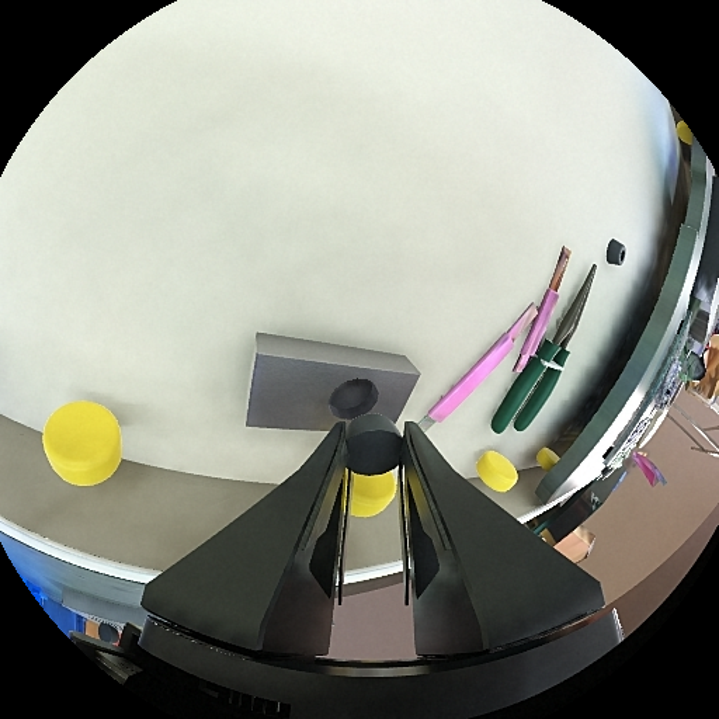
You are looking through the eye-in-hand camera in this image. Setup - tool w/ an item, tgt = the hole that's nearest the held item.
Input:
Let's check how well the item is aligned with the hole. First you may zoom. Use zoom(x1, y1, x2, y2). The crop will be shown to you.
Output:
zoom(300, 330, 450, 480)
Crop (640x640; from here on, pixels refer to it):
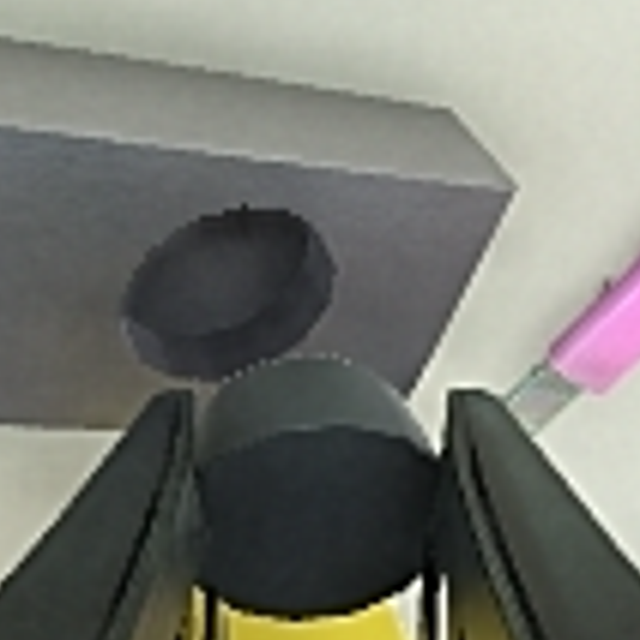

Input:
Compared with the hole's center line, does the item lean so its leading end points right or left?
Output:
Right

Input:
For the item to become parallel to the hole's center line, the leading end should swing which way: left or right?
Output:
Left

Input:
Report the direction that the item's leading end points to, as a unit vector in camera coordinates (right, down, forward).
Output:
[-0.08, -0.45, 0.89]

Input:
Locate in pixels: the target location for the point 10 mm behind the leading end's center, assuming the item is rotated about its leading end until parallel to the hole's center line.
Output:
[343, 518]

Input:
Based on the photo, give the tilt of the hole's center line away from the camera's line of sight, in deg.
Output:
43.8 degrees

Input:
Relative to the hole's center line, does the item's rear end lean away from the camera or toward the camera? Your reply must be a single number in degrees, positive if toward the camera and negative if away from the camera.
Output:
10.3

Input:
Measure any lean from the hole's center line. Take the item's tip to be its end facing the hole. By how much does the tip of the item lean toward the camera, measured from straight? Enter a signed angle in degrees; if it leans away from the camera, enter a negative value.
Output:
-10.3°

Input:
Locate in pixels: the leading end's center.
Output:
[300, 433]

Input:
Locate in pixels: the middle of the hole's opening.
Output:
[230, 298]

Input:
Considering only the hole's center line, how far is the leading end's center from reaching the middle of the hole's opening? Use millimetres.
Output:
19 mm

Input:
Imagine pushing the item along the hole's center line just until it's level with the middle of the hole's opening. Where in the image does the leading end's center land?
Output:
[231, 295]

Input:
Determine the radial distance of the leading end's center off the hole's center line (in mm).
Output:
0 mm
